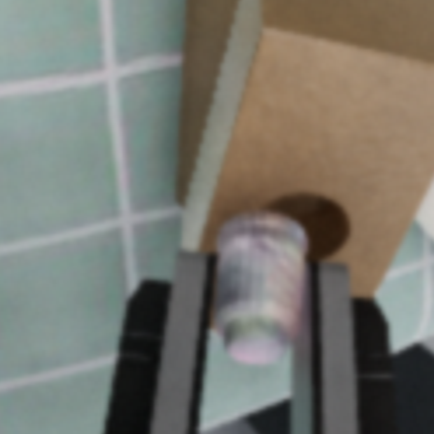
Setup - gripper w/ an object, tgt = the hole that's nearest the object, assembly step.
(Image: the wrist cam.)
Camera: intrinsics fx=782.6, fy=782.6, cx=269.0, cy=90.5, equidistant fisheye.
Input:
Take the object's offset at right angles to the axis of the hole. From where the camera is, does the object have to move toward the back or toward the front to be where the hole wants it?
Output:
back
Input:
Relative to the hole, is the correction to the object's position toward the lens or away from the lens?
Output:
Away from the lens
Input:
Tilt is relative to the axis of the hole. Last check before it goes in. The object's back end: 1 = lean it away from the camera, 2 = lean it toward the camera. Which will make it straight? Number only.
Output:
2
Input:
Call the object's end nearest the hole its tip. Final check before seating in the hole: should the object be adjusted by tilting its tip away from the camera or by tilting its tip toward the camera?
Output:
It should be adjusted by tilting its tip 4° away from the camera.
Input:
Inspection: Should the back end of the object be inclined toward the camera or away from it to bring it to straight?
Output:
The back end should be inclined 4° toward the camera.
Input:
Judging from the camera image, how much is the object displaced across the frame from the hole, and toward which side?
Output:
7.2 mm toward the left
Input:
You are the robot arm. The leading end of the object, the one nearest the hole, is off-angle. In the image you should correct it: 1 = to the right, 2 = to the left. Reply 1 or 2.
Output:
2
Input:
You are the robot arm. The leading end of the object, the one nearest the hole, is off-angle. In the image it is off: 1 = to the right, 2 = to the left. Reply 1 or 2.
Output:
1
